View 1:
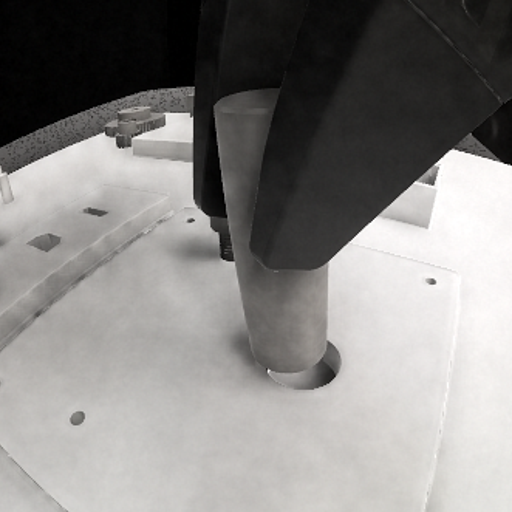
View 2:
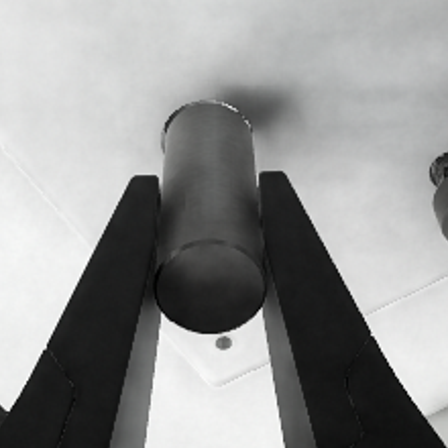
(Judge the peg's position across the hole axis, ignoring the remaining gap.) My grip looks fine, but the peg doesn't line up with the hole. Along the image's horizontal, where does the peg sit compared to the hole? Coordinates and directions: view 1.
To the left of it.

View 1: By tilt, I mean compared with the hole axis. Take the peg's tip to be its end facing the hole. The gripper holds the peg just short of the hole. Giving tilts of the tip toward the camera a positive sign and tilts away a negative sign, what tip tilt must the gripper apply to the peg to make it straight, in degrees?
+3°

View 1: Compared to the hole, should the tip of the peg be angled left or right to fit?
Left.

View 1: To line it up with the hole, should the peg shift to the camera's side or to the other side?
the other side
